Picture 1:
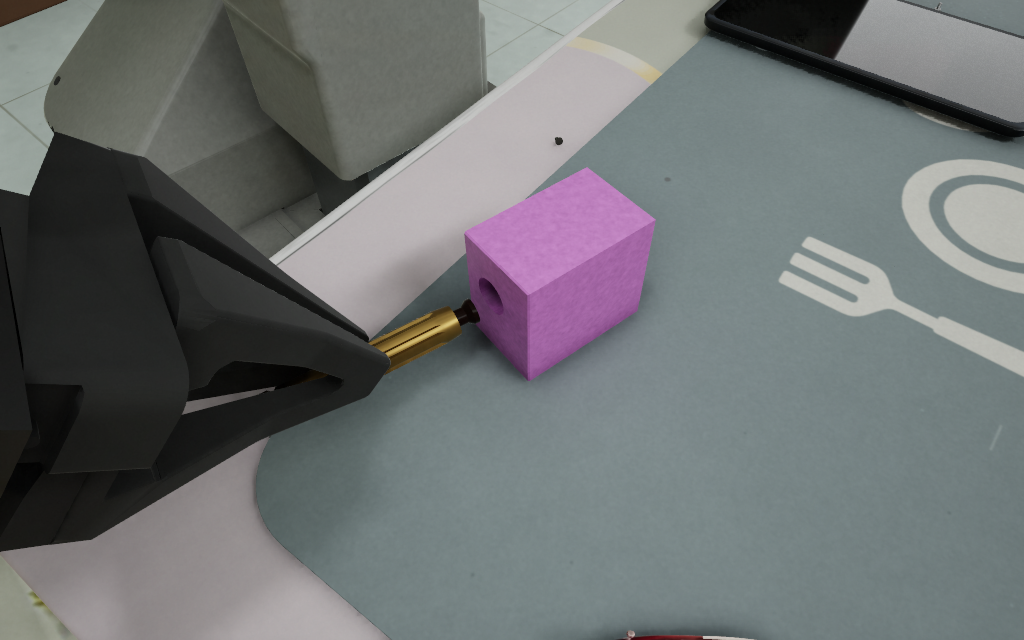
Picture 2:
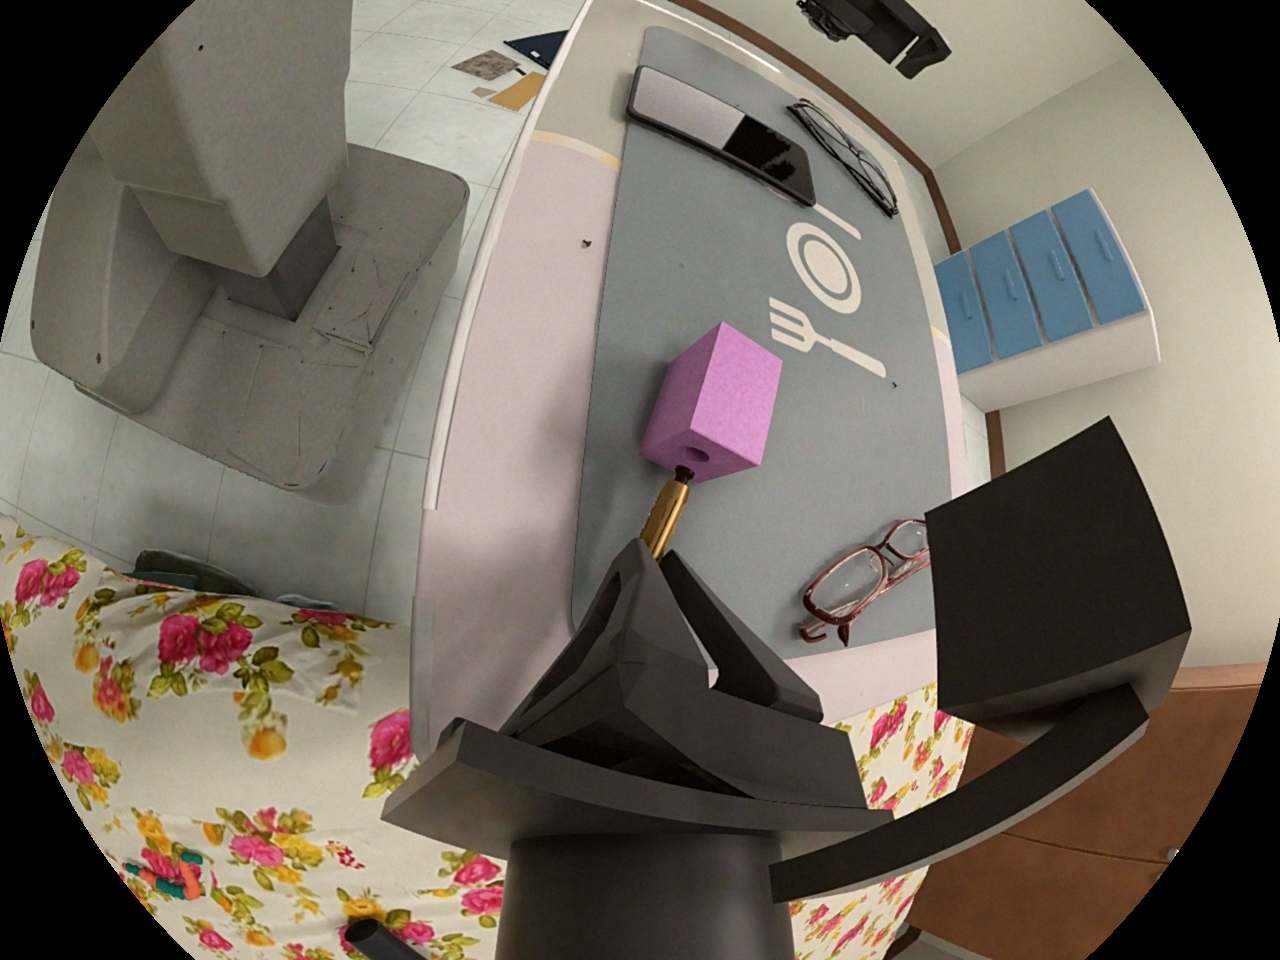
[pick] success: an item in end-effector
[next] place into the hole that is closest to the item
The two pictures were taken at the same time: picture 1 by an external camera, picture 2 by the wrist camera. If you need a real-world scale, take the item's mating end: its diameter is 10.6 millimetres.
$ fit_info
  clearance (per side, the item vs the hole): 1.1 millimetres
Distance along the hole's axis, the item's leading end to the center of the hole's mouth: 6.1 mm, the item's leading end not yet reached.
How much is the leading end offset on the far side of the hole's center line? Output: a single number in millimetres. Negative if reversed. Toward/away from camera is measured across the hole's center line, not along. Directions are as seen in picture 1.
1.8
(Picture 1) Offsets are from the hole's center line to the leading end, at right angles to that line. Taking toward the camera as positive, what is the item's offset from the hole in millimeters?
-1.8 mm
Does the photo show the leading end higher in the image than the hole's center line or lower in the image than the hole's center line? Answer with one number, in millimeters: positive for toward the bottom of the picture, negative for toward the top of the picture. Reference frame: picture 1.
1.1
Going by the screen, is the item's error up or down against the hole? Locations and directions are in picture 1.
The error is down on the screen.
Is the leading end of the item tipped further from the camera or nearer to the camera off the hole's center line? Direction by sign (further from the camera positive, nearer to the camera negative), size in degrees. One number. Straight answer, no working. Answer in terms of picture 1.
-6
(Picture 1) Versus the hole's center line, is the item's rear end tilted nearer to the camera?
No
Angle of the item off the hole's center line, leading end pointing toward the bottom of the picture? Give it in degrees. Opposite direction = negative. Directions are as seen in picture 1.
4
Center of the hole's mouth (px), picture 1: (490, 296)
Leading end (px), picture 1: (474, 309)
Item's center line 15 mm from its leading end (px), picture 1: (430, 331)
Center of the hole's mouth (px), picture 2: (693, 454)
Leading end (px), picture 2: (685, 469)
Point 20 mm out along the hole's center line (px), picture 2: (678, 503)
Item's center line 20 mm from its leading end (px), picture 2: (664, 517)
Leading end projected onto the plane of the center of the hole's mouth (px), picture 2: (690, 455)
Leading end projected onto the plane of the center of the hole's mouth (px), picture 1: (490, 300)
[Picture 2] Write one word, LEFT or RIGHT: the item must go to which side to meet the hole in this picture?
RIGHT
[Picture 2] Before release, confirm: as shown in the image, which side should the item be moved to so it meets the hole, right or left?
Right
